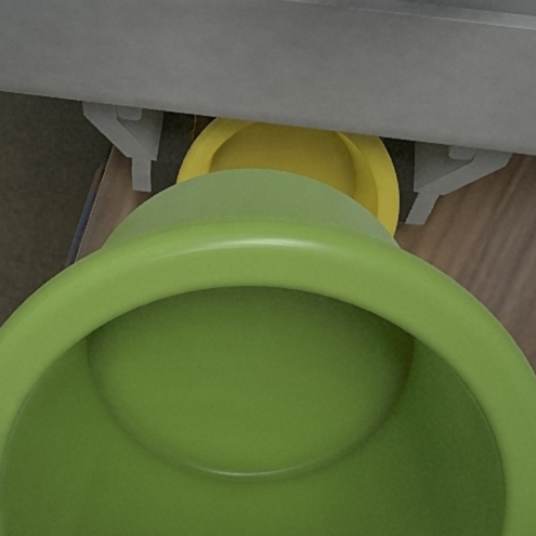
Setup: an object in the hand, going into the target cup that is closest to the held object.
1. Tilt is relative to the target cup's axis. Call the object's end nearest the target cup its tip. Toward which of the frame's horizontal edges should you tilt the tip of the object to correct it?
Toward the bottom edge

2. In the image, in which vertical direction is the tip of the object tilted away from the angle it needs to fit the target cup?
Up

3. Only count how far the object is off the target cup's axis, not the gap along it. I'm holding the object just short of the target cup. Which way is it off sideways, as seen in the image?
Left.

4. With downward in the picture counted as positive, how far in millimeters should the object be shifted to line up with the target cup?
+12.9 mm

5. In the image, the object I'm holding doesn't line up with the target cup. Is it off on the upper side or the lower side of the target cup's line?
upper
